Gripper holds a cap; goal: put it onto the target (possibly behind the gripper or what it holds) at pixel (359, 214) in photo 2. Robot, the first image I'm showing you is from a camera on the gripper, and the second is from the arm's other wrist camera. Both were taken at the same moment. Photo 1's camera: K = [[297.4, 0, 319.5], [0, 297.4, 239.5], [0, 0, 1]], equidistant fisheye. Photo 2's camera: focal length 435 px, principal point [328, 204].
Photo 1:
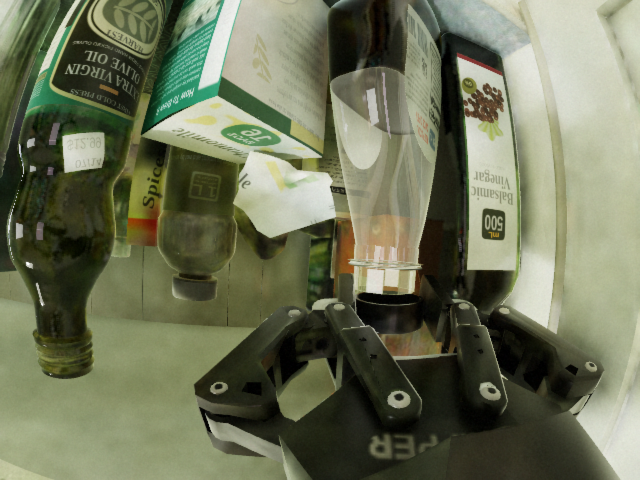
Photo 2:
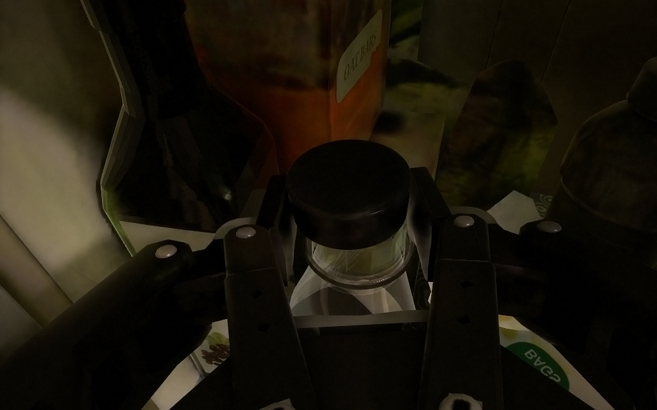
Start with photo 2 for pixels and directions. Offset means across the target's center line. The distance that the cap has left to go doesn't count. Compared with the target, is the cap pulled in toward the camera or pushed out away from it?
Pulled in
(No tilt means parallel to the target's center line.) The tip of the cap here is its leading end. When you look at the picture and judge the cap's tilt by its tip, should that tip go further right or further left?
The tip should go further left.
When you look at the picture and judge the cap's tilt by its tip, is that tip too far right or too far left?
The tip is too far right.
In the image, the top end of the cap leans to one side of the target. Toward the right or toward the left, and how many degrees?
Toward the left, 4°
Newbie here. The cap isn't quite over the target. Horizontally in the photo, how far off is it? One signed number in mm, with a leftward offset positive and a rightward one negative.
+3 mm
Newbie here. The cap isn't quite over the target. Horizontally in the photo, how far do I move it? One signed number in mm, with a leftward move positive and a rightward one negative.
-3 mm
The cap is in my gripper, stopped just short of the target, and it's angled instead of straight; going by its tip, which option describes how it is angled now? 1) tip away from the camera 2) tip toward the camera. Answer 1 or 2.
2
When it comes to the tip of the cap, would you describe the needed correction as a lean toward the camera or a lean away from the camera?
Away
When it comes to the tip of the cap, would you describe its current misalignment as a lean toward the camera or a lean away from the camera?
Toward
